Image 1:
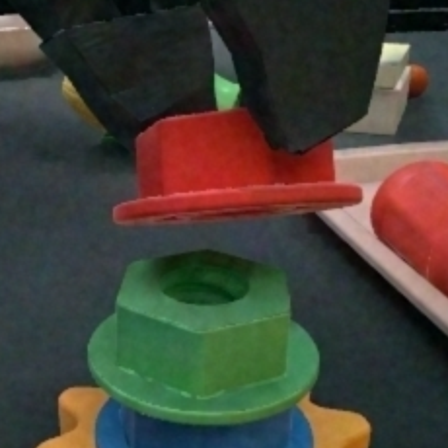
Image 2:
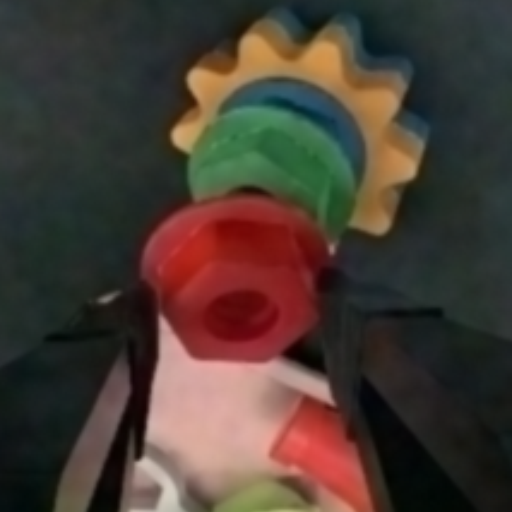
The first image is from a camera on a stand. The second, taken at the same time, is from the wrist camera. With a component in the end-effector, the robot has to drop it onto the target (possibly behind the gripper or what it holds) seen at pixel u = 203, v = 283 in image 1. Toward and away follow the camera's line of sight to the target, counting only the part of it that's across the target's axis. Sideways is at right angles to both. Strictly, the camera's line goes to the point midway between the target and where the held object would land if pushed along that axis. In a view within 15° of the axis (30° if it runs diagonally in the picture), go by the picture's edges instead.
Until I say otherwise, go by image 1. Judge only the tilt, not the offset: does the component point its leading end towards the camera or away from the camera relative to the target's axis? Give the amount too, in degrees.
23.5 degrees towards
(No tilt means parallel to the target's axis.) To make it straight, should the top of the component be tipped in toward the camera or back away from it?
It should be tipped 23.5 degrees in toward the camera.
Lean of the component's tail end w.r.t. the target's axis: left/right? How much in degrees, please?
6.5 degrees left
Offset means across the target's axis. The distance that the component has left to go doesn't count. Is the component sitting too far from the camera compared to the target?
Yes
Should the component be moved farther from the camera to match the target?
No
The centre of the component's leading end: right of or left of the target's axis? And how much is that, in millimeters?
4.0 mm right
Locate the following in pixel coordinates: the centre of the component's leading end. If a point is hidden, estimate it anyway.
[235, 214]
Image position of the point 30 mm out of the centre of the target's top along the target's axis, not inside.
[211, 70]
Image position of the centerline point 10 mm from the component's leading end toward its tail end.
[230, 143]
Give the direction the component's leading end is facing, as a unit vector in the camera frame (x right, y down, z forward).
[0.07, 1.00, 0.02]
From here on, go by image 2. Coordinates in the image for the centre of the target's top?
[251, 216]
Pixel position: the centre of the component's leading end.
[235, 266]
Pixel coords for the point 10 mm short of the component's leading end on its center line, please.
[240, 306]
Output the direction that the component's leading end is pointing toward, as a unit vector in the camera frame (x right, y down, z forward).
[-0.01, -0.63, 0.78]
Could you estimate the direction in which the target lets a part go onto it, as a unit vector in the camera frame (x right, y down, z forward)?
[0.40, -0.51, 0.76]
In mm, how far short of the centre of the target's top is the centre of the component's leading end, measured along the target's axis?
9.7 mm
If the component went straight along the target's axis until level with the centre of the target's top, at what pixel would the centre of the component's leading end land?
[252, 237]
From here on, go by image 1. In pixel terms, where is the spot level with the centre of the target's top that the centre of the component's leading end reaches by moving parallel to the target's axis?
[232, 276]
